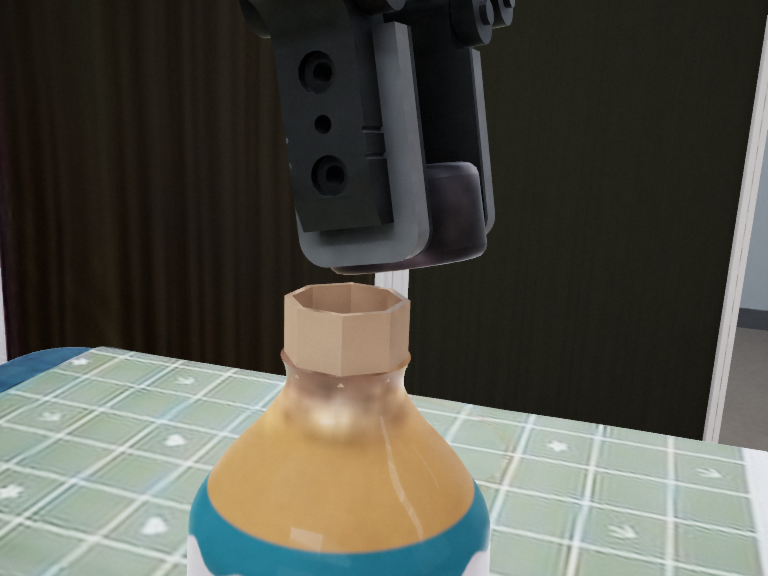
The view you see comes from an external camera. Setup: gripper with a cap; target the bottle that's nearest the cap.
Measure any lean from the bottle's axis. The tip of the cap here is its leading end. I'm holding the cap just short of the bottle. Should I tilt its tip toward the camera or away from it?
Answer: Away from the camera.
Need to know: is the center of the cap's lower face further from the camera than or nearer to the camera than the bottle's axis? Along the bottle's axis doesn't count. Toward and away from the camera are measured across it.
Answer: nearer
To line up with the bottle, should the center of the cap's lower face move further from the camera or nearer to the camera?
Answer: further
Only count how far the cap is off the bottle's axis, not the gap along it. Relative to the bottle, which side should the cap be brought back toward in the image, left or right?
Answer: Left
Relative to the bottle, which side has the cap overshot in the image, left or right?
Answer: Right
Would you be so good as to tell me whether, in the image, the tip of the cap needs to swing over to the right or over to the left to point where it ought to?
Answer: It needs to swing 10° over to the left.
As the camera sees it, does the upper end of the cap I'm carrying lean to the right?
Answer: No
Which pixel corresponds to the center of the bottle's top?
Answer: (347, 297)
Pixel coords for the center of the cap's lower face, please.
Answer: (409, 264)
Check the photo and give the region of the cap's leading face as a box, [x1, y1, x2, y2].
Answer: [331, 253, 487, 276]
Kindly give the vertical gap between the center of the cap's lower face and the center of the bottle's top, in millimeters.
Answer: 8.4
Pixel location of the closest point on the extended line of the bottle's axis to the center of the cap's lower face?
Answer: (348, 256)
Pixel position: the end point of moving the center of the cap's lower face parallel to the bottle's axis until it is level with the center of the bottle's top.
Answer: (407, 307)
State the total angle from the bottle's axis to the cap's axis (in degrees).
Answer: 14
